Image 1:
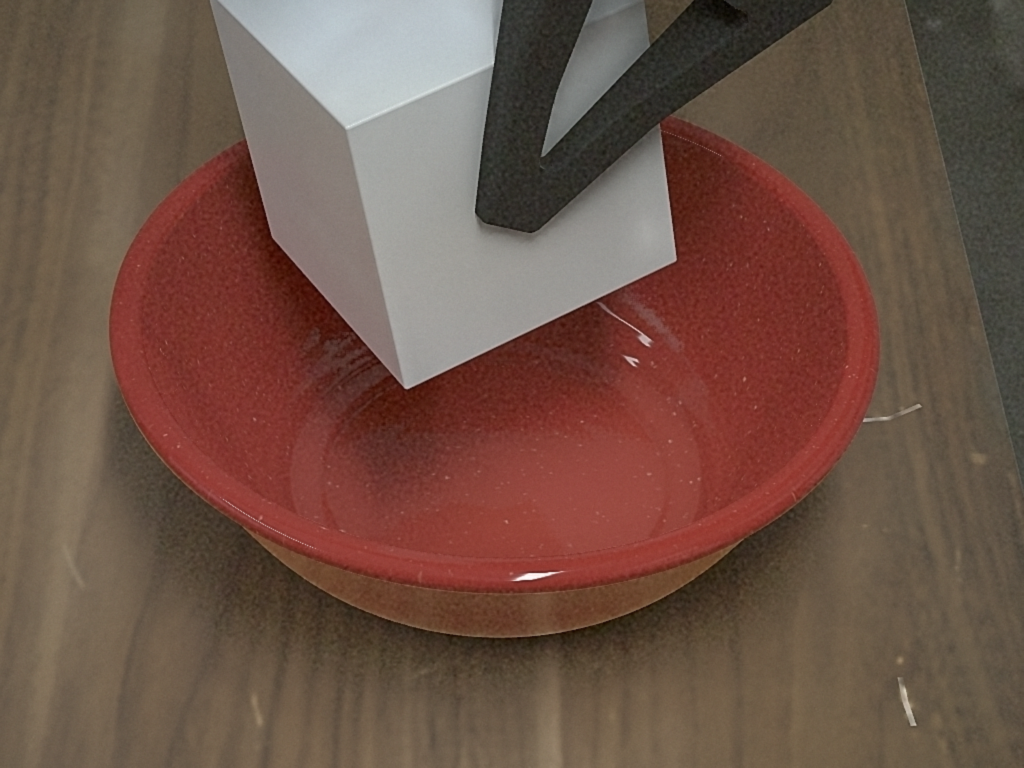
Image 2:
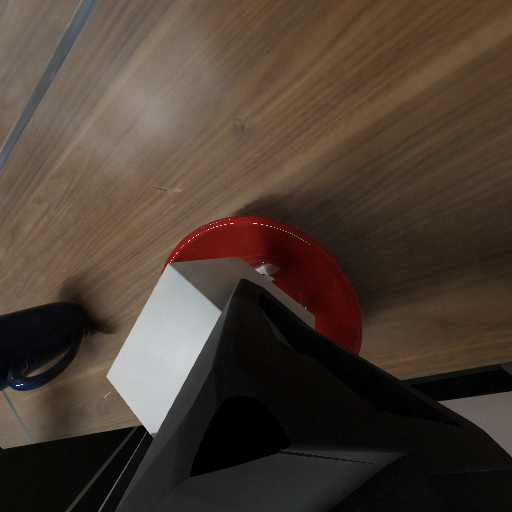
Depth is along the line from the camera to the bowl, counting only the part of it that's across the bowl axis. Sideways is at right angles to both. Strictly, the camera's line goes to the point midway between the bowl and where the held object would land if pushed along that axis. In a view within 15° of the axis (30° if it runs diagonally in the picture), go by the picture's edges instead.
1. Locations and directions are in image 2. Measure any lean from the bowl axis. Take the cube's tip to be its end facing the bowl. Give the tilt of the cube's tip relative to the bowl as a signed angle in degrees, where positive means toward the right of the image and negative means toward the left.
+6°

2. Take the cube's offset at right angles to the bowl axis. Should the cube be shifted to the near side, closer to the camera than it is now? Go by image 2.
No

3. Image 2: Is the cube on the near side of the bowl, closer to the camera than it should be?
Yes

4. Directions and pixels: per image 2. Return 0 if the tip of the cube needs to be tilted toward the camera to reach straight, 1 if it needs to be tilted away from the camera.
0
